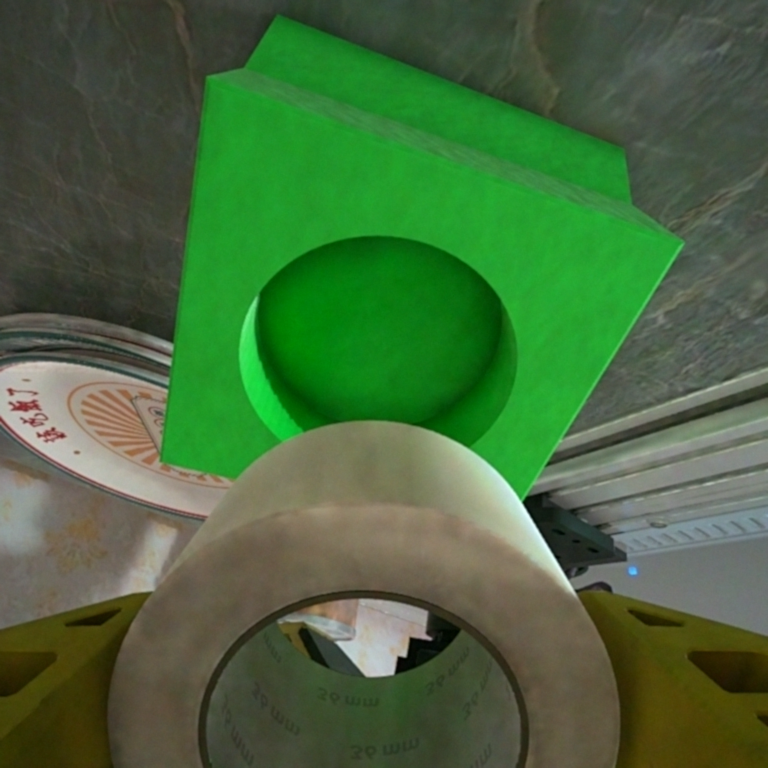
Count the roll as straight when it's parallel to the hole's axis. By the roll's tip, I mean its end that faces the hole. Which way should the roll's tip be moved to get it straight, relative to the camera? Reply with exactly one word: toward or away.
toward
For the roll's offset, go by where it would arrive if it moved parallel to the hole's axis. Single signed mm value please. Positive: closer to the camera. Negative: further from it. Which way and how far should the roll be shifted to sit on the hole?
21
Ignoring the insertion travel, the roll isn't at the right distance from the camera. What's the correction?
Bring it closer to the camera.
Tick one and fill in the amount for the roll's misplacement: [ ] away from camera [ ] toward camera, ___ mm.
Away from camera, 21 mm
